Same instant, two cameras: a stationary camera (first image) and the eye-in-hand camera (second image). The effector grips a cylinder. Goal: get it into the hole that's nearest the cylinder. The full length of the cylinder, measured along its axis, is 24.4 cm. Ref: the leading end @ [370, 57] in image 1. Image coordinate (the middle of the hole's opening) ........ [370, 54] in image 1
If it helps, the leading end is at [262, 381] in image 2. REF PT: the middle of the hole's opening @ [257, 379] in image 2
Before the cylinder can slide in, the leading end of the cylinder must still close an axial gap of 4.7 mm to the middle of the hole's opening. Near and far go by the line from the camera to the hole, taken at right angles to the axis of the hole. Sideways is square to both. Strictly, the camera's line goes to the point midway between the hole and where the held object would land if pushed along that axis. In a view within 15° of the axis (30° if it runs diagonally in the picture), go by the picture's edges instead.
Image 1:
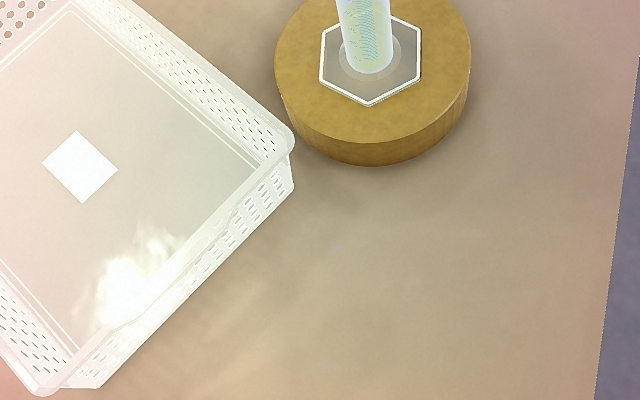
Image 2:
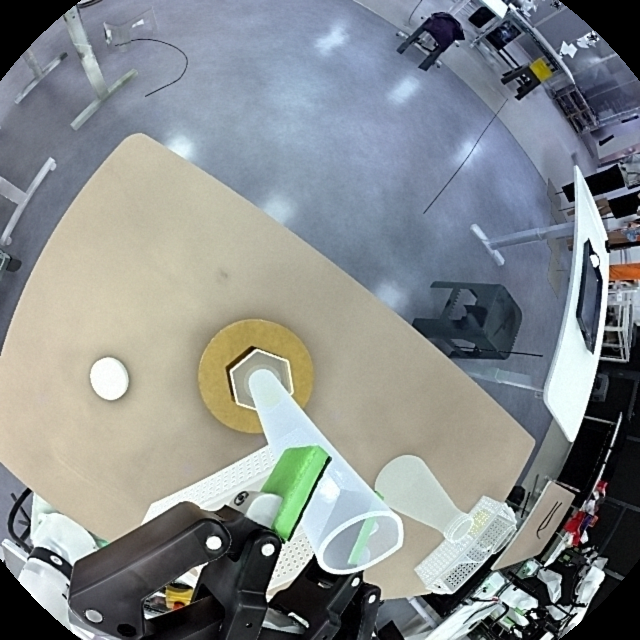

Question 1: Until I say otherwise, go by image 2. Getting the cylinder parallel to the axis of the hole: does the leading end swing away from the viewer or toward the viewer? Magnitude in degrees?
away, 1 degree
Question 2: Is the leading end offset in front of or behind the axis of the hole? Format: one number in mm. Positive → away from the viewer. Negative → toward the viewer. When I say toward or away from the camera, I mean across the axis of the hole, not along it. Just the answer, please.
3.8
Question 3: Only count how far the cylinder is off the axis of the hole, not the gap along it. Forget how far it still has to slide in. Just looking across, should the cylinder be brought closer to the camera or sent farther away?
closer
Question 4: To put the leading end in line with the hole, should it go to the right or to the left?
left
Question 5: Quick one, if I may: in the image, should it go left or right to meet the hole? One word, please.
left
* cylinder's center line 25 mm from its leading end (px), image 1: [367, 36]
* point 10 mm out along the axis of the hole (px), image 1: [369, 46]
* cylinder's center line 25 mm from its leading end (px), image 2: [265, 387]
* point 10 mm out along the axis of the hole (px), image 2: [258, 381]
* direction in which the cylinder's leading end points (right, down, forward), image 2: [-0.33, -0.03, 0.94]
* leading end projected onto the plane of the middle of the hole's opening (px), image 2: [261, 380]
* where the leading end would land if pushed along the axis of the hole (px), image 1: [370, 61]
